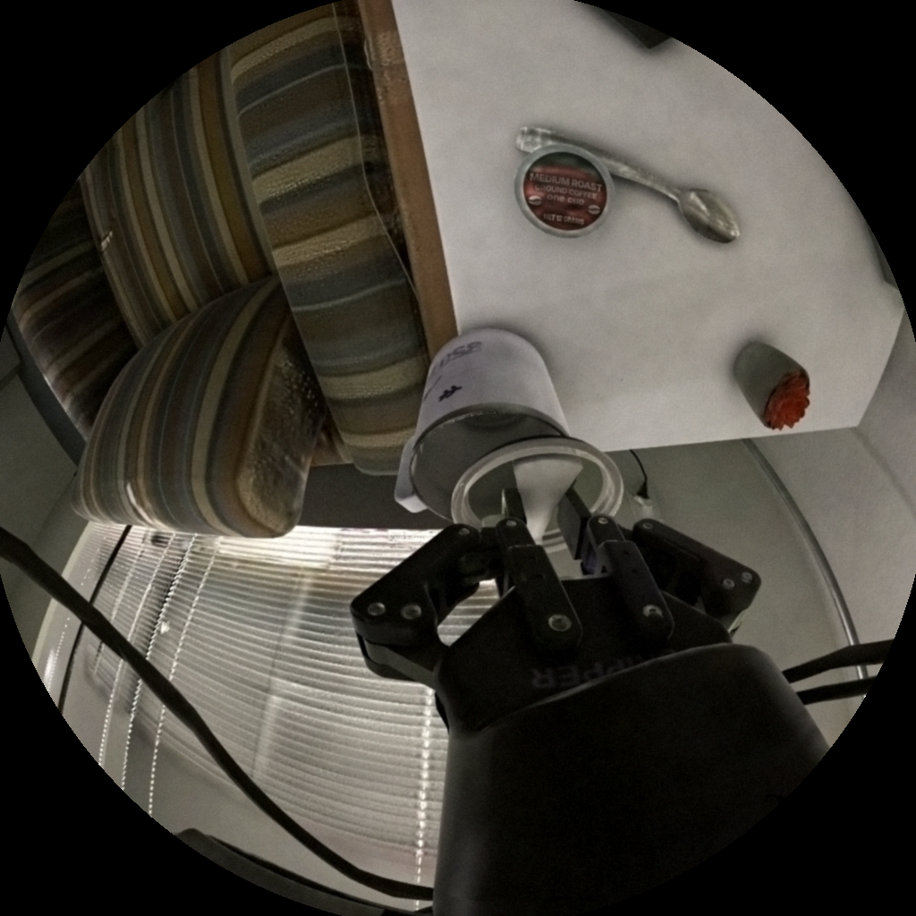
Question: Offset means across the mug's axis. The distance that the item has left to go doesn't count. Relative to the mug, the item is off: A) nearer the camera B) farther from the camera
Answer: B
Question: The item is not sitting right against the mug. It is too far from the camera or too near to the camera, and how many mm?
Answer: Too far from the camera, by 12.8 mm.
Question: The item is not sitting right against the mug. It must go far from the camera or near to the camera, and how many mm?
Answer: Near to the camera, by 12.8 mm.
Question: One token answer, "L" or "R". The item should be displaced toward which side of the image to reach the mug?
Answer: L
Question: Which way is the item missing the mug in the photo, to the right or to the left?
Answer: It's missing it to the right.
